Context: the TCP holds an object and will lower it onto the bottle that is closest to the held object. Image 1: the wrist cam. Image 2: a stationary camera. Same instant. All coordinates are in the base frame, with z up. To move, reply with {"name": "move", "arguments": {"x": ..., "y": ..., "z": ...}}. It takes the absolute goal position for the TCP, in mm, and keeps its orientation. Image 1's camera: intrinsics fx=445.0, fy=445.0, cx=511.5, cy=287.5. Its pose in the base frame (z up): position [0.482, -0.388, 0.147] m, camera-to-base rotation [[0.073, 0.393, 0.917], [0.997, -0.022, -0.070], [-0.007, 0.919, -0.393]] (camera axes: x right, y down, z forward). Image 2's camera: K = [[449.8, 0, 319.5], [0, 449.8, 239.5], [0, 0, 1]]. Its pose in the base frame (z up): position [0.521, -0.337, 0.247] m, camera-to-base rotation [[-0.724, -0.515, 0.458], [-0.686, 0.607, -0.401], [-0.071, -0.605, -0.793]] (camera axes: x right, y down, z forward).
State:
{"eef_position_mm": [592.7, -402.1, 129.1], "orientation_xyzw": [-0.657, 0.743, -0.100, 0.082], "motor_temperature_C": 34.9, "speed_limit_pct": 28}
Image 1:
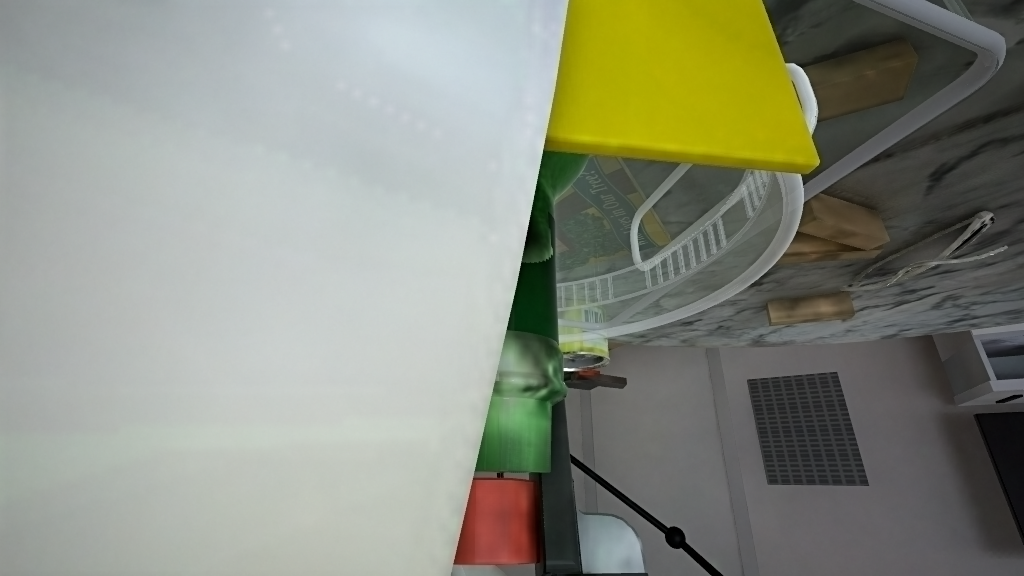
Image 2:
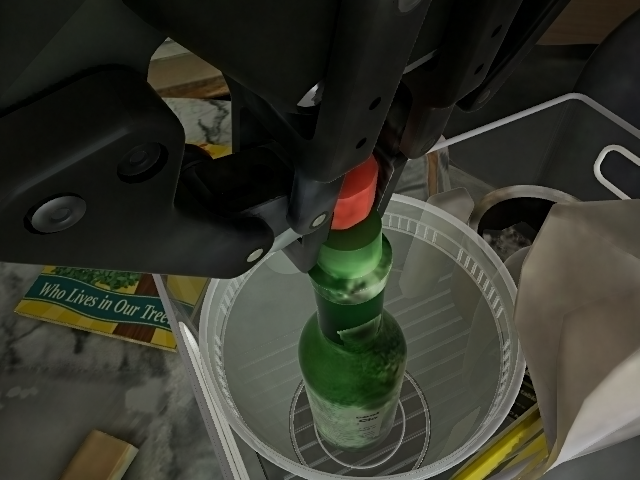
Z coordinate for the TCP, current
129.1
